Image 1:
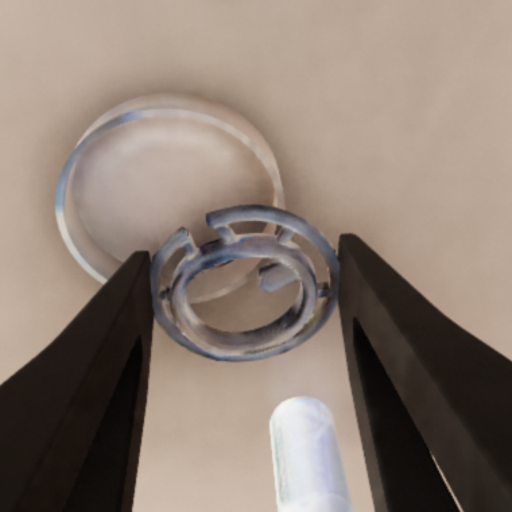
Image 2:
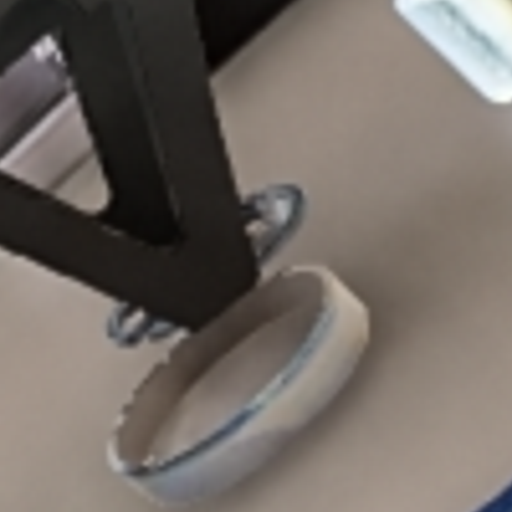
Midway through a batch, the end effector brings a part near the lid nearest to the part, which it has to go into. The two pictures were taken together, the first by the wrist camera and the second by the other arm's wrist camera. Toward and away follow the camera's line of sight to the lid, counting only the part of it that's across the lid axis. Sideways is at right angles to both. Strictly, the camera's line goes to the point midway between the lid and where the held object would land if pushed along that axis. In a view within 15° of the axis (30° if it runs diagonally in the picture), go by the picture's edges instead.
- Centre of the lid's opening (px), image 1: (170, 213)
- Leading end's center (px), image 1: (241, 283)
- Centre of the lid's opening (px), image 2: (217, 369)
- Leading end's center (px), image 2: (210, 273)
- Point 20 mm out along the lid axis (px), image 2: (136, 292)
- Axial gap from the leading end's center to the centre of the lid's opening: 8.6 mm
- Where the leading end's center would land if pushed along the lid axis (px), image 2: (244, 305)
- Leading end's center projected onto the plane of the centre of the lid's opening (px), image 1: (240, 254)
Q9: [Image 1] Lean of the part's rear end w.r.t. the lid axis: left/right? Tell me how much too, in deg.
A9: 1° right
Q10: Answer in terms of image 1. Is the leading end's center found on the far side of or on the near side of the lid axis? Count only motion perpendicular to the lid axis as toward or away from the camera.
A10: Far side
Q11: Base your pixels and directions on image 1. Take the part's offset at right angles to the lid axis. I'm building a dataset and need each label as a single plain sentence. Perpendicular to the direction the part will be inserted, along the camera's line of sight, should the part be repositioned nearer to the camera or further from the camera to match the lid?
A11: It should be repositioned nearer to the camera.
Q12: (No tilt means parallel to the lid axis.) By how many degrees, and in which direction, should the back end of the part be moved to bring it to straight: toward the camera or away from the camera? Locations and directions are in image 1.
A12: 4°, toward the camera
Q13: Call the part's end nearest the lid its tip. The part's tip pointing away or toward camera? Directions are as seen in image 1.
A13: toward
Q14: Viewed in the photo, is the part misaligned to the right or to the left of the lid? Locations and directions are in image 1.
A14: Right
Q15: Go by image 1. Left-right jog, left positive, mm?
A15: 15.3 mm
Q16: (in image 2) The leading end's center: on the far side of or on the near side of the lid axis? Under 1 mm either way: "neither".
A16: Far side
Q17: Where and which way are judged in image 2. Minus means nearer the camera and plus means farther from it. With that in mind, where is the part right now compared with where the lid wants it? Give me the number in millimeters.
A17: +14.3 mm
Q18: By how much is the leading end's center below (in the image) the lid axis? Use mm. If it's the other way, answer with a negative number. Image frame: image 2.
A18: -10.7
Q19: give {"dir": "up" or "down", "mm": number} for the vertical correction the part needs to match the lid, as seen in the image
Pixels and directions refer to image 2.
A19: {"dir": "down", "mm": 10.7}
